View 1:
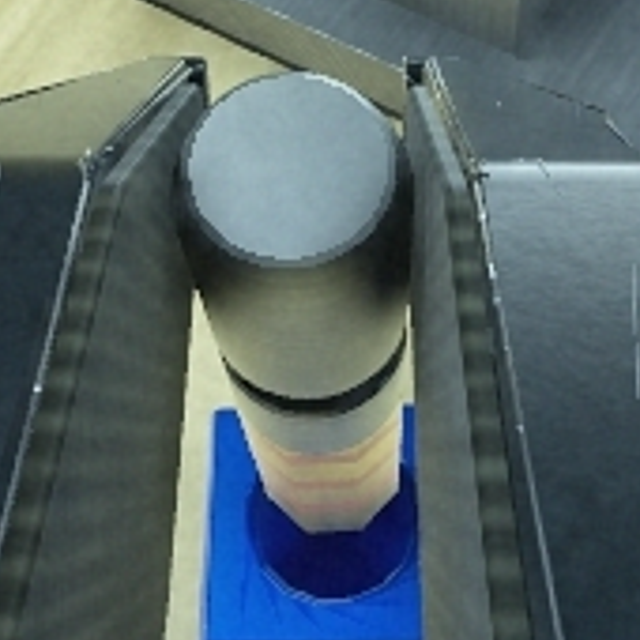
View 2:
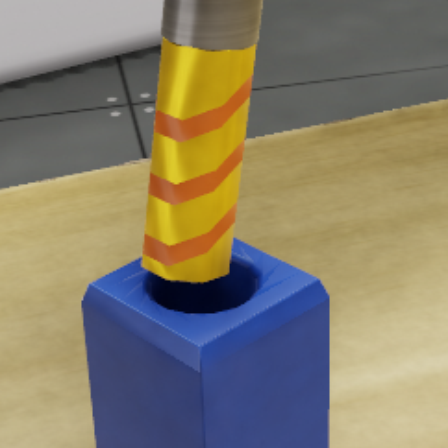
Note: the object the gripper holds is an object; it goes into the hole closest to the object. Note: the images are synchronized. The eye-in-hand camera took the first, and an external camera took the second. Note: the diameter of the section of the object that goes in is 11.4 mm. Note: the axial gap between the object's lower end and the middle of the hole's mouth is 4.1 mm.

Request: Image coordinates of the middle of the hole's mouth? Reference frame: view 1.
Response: [334, 517]

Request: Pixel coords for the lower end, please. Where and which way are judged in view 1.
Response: [332, 466]

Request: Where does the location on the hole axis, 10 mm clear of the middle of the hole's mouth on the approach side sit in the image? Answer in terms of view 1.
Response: [330, 471]

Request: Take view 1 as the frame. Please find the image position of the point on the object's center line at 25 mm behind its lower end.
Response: [321, 392]

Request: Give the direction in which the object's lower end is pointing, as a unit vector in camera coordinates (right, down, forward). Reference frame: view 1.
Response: [0.00, 0.40, 0.92]

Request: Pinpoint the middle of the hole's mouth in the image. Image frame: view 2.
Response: [202, 280]

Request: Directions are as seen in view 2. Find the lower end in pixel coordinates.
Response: [184, 264]

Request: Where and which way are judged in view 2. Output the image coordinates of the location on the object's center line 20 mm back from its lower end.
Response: [199, 122]

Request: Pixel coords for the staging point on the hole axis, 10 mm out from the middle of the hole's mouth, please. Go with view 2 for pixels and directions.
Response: [199, 217]

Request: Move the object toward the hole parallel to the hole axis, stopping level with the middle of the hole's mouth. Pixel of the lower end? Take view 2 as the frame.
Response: [186, 290]

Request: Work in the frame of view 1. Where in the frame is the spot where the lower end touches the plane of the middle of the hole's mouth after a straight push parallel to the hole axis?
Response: [333, 484]

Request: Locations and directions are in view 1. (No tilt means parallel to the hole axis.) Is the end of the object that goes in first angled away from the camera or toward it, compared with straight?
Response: away

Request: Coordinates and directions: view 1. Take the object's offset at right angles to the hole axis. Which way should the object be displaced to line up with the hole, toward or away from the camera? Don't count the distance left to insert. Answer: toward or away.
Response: toward

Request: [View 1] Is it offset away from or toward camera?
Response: Away

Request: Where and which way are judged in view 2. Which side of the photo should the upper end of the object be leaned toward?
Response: The left.

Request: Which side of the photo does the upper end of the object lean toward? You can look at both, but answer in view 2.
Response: The right.
